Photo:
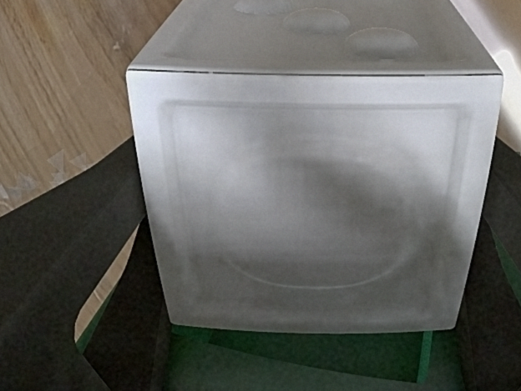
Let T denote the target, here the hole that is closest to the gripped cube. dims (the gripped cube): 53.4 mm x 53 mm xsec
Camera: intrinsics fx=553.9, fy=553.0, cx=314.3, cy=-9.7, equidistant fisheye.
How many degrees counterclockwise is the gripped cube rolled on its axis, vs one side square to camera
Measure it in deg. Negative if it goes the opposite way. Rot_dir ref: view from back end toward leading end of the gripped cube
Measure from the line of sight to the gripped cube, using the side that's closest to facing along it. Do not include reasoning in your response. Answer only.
-1

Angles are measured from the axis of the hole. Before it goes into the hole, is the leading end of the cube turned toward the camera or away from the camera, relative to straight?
toward

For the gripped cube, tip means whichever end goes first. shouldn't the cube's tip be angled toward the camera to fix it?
no

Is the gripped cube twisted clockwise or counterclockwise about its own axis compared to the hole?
Counterclockwise

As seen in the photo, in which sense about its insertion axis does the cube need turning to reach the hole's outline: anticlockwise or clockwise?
clockwise

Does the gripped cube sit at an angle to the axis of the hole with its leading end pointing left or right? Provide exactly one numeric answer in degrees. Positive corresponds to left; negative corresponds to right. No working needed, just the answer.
1

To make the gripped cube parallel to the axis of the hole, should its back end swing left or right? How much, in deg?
Left, 1°

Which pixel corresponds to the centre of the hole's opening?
x=317, y=263

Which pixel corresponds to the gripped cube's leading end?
x=314, y=243

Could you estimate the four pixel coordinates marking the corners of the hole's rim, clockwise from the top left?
x=243, y=172, x=444, y=200, x=426, y=384, x=155, y=327

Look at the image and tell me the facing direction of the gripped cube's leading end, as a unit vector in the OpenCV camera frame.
[-0.01, 0.96, 0.27]

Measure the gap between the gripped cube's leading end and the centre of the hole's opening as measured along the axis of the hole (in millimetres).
7 mm

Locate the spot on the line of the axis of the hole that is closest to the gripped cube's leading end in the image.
x=316, y=243

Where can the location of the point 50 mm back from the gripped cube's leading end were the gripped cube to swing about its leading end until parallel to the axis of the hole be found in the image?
x=312, y=39

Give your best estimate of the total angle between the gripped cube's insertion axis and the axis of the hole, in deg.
5°
